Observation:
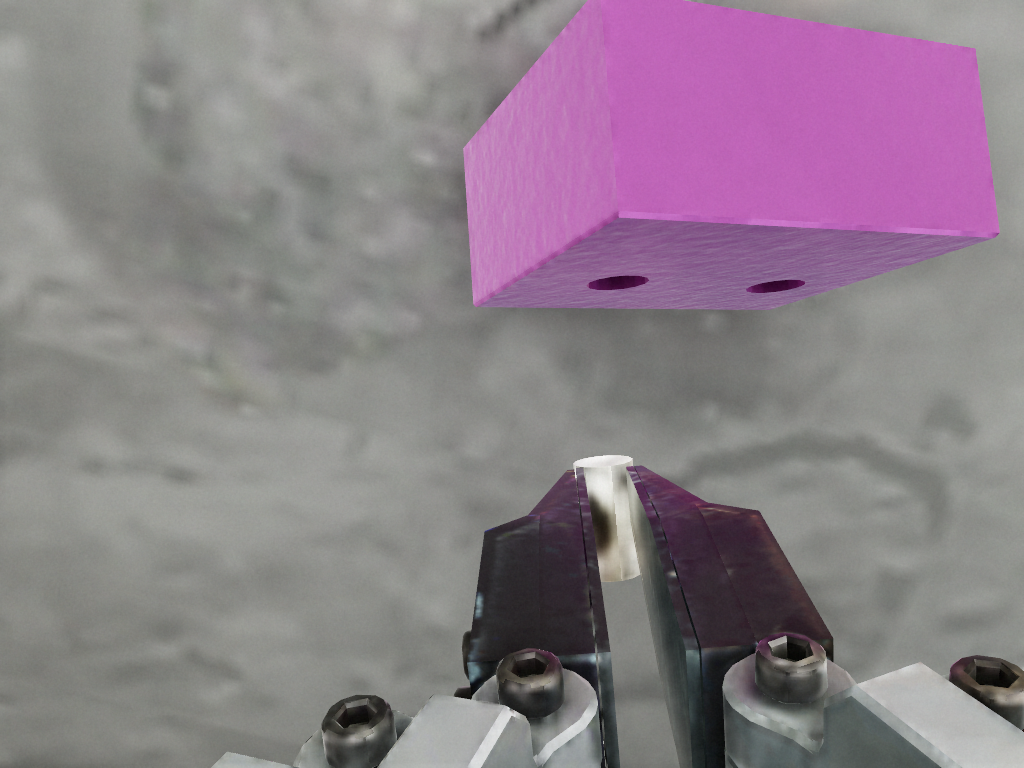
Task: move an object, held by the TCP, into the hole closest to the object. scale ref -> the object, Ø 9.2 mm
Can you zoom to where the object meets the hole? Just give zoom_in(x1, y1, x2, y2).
zoom_in(250, 120, 790, 660)
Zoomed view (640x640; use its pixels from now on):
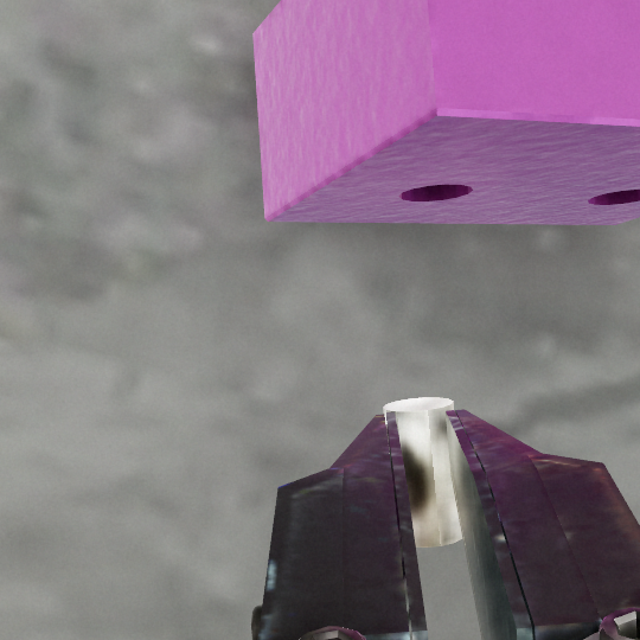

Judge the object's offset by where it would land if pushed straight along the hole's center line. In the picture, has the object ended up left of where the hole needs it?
Yes

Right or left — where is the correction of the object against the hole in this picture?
Right

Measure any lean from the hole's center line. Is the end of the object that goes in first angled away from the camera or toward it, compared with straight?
toward

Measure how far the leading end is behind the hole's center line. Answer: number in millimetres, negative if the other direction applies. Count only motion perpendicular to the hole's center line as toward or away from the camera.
-6.6
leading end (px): (418, 404)
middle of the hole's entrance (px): (435, 193)
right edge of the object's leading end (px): (453, 401)
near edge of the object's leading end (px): (418, 411)
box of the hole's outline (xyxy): [399, 184, 472, 201]
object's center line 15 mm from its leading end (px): (428, 516)
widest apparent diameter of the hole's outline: 74 px
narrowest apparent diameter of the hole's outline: 16 px
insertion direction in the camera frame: [-0.07, -0.99, 0.11]
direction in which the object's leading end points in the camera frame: [-0.10, -0.99, -0.09]
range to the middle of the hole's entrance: 14.5 cm
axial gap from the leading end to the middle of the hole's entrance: 29.1 mm
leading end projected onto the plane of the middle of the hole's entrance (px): (400, 186)
